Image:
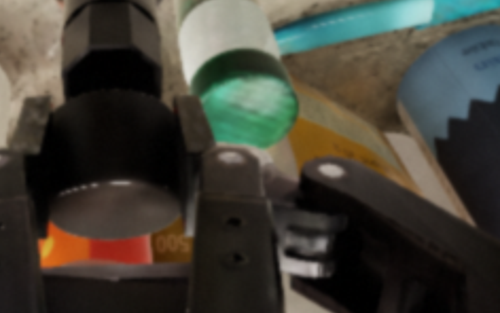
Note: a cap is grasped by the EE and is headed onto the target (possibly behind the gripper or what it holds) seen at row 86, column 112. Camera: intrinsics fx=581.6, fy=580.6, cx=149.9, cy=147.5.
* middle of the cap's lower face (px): (112, 128)
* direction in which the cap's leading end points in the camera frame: [-0.05, -0.84, 0.53]
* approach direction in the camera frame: [-0.06, -0.68, 0.73]
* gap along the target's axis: 11.1 mm
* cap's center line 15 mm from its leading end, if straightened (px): (113, 167)
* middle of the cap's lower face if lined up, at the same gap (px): (113, 112)
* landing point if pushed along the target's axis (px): (111, 102)
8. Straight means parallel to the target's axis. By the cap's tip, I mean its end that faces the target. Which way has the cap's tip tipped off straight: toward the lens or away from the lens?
Toward the lens, by 15°.
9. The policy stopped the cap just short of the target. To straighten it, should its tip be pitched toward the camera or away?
Its tip should be pitched away from the camera.
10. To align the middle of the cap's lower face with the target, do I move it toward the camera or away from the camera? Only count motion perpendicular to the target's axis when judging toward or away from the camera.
toward
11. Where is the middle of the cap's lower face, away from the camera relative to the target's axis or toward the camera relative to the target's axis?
away
